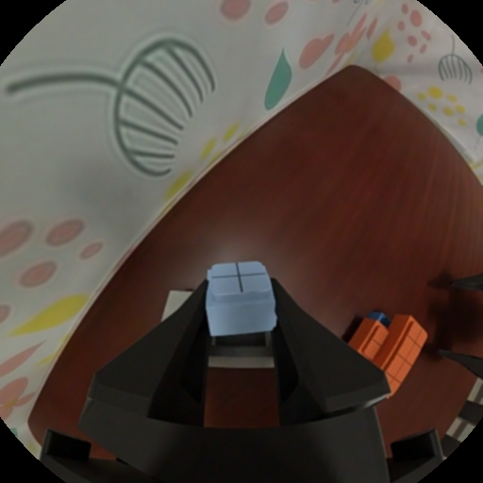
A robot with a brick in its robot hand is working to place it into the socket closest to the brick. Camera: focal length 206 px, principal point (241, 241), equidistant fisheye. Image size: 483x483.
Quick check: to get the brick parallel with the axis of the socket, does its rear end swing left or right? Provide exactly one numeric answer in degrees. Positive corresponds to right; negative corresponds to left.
0

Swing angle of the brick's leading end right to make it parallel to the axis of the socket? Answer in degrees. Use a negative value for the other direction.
0

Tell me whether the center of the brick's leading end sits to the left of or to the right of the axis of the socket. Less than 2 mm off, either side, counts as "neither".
neither

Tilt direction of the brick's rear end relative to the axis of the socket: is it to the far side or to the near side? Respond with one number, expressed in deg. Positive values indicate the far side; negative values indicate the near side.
15

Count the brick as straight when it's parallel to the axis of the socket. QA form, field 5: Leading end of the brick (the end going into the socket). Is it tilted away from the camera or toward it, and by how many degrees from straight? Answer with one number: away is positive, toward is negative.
-15°

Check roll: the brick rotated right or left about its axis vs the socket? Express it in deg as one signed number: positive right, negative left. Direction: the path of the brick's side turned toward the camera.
8

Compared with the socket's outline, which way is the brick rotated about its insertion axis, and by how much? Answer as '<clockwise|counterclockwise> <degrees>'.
counterclockwise 8

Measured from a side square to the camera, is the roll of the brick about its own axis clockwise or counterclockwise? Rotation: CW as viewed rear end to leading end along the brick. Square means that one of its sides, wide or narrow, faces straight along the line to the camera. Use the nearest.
counterclockwise

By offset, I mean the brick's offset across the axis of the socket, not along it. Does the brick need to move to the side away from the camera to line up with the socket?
Yes

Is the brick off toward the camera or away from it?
toward
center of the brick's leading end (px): (240, 312)
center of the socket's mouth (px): (240, 322)
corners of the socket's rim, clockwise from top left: (216, 300), (265, 300), (268, 346), (211, 345)
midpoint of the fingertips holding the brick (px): (240, 286)
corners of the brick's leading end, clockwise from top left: (210, 296), (263, 292), (275, 330), (210, 336)
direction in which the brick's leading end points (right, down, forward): [0.02, 0.91, 0.40]
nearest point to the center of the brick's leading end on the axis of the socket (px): (240, 307)
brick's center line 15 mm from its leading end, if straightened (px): (239, 296)
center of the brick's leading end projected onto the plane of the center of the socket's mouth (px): (240, 326)
